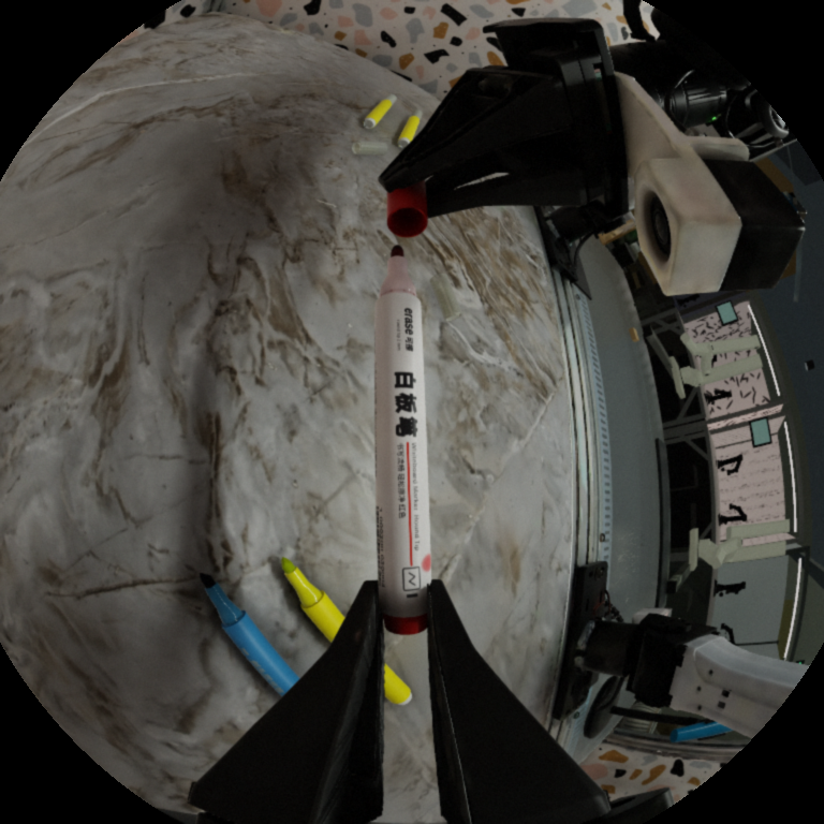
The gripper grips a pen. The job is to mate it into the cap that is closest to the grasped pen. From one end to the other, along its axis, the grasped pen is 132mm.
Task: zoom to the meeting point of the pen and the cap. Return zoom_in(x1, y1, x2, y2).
zoom_in(320, 160, 480, 320)
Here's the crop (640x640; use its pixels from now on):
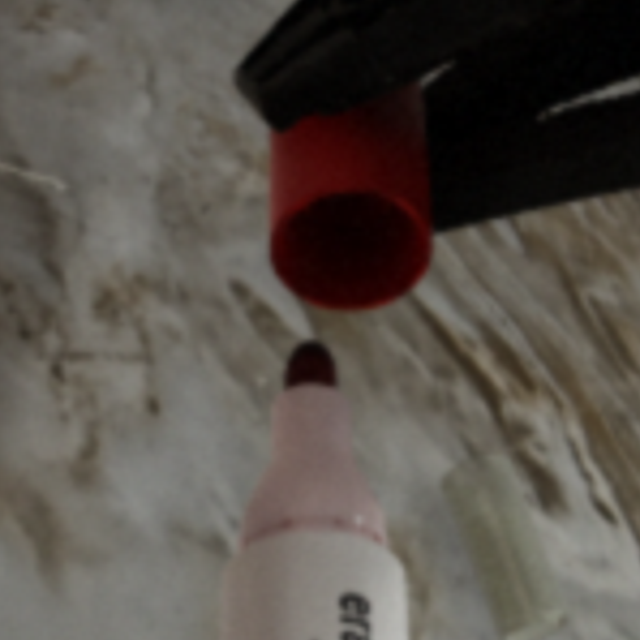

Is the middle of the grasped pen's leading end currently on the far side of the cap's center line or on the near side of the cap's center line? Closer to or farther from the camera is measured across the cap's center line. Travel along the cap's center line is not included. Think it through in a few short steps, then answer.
Leading end at (310, 343), cap at (351, 251)
Gap along the axis ≈ 7.4 mm
Pushed straight in, it lands at (310, 298)
Its miss has a component of 46.3 px to the far side
Scale that way ≈ 7.99 px/mm
Offset = 46.3 / 7.99 = 5.8 mm
Answer: far side

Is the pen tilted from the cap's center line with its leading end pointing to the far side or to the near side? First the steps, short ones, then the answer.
Leading end at (310, 343)
20 mm back along its center line: (312, 514)
If it were straight, that would be at (312, 488)
The difference has a component of 28.7 px to the far side
At about 7.92 px/mm, that's 28.7 / 7.92 = 3.6 mm
Its rear end leans asin(3.6 / 20) = 10° that way, so its leading end points to the near side
Answer: near side
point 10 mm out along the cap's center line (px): (353, 312)
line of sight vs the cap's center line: 35°
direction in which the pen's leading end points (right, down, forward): [-0.03, -0.98, 0.20]
